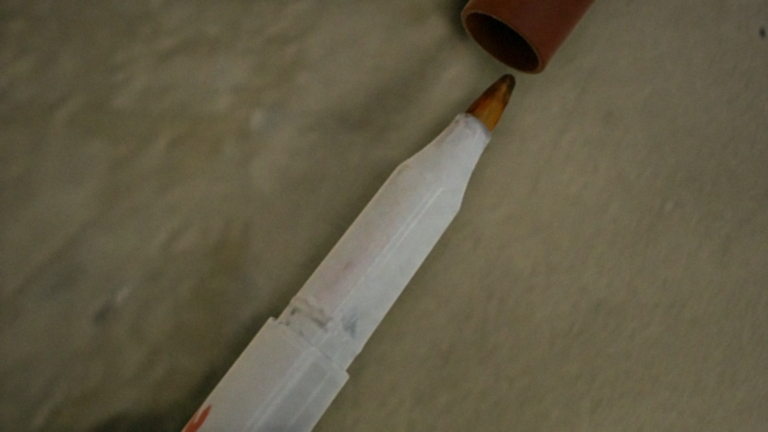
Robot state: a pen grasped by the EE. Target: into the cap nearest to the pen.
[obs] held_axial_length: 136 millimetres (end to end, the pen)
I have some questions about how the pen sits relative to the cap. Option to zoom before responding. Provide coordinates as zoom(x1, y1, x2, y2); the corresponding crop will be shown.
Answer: zoom(230, 0, 640, 410)
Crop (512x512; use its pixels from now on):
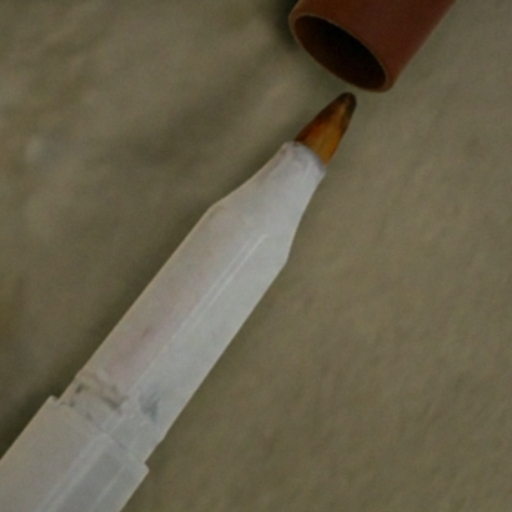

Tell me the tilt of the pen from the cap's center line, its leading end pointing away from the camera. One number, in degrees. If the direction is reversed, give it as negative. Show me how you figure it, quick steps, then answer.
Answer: Leading end at (352, 95)
30 mm back along its center line: (147, 368)
If it were straight, that would be at (148, 372)
The difference has a component of 1.6 px toward the camera
At about 0.63 px/mm, that's 1.6 / 0.63 = 2.5 mm
Its back end leans asin(2.5 / 30) = 5° that way, so its leading end points away from the camera
Answer: 5

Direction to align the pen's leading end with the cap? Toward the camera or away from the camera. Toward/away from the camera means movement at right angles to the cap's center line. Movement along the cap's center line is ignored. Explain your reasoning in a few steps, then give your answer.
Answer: Leading end at (352, 95), cap at (339, 53)
Gap along the axis ≈ 1.5 mm
Pushed straight in, it lands at (362, 81)
Its miss has a component of 9.8 px away from the camera
Scale that way ≈ 4.3 px/mm
Offset = 9.8 / 4.3 = 2.3 mm
Answer: toward
